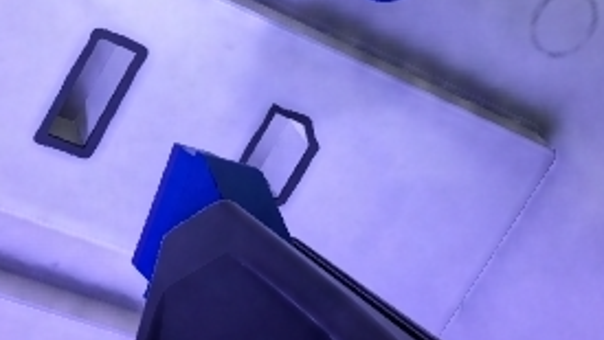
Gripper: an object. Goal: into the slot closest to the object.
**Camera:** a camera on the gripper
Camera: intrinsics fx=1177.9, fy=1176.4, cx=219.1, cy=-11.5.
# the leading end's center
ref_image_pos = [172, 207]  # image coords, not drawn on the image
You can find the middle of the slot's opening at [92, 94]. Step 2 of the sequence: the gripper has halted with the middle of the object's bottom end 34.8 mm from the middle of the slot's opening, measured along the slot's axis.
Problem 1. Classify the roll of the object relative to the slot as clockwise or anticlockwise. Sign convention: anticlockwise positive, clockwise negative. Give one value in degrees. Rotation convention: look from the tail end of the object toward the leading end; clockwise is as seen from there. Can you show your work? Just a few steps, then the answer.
Across its leading end, its midline runs from [150, 267] to [194, 147]
Matched to the slot, that would run from [146, 266] to [198, 149]
So it's rolled about 5° anticlockwise
Final answer: +5

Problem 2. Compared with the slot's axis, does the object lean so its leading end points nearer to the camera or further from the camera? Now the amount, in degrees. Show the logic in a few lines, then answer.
Leading end at [172, 207]
10 mm back along its center line: [201, 232]
If it were straight, that would be at [190, 245]
The difference has a component of 5.8 px nearer to the camera
At about 6.03 px/mm, that's 5.8 / 6.03 = 1.0 mm
Its tail end leans asin(1.0 / 10) = 6° that way, so its leading end points further from the camera
Final answer: Further, 6°

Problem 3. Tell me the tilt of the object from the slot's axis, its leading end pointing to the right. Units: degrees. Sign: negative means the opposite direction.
-12

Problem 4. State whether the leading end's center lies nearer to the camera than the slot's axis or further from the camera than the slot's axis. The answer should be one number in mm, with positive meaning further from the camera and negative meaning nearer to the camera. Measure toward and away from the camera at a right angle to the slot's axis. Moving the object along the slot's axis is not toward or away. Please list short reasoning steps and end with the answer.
Leading end at [172, 207], slot at [92, 94]
Gap along the axis ≈ 34.8 mm
Pushed straight in, it lands at [122, 102]
Its miss has a component of 19.6 px further from the camera
Scale that way ≈ 5.21 px/mm
Offset = 19.6 / 5.21 = 3.8 mm
Final answer: +3.8
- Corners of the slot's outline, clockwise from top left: [100, 37], [138, 53], [84, 149], [45, 134]
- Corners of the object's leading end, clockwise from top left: [174, 142], [213, 153], [170, 271], [130, 263]
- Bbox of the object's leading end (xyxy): [130, 142, 213, 271]
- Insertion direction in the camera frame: [-0.28, -0.35, 0.89]
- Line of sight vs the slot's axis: 28°
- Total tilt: 13°
